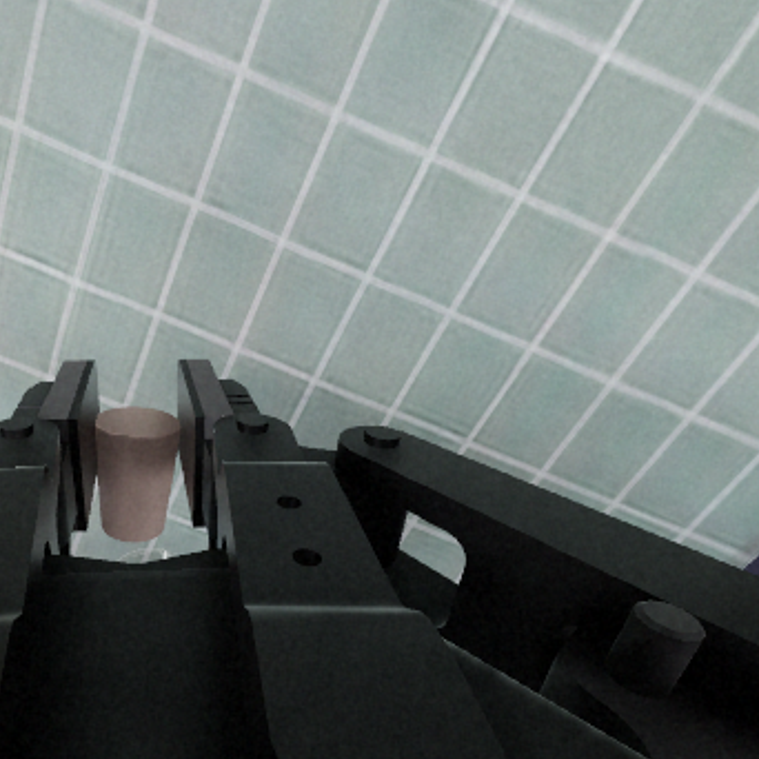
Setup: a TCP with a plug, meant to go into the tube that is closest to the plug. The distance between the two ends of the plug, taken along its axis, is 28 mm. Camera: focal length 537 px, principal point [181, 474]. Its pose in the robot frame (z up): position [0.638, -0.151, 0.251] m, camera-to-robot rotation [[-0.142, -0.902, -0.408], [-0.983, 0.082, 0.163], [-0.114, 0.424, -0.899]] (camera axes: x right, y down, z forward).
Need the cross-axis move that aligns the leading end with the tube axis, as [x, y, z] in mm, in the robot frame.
[-0.3, -2.7, -5.8]
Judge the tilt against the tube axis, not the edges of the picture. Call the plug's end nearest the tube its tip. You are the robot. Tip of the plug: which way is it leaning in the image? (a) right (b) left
b
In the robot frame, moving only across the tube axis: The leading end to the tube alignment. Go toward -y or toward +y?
-y
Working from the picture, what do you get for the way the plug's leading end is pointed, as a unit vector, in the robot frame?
[-0.98, 0.22, -0.01]
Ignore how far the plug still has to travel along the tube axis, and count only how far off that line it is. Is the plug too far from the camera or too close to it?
Too close to the camera, by 5.1 mm.
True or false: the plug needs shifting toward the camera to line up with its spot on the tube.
False
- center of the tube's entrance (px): [150, 567]
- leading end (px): [133, 526]
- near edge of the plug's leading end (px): [133, 544]
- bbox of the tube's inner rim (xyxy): [118, 550, 181, 587]
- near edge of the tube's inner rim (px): [151, 587]
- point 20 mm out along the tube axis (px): [147, 501]
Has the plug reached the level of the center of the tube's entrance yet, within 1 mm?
no
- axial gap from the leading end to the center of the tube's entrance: 16.1 mm
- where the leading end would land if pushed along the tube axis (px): [136, 580]
